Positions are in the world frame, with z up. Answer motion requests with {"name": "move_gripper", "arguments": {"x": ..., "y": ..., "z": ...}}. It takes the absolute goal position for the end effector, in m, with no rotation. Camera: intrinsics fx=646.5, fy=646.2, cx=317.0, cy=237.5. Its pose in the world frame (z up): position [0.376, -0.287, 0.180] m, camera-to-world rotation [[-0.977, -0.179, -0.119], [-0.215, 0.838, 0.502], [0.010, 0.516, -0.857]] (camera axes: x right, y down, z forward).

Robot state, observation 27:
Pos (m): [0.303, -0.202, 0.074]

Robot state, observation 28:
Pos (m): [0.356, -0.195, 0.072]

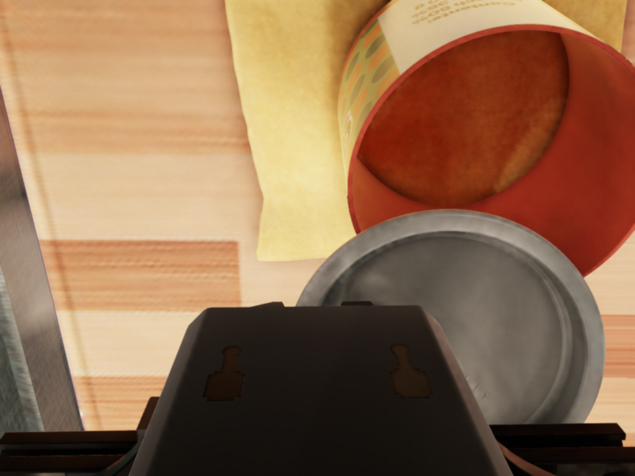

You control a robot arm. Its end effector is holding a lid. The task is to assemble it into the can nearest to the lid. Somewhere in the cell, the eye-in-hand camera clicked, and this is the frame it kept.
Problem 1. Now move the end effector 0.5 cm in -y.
{"name": "move_gripper", "arguments": {"x": 0.356, "y": -0.200, "z": 0.072}}

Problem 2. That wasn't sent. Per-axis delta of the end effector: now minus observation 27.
[0.053, 0.007, -0.002]
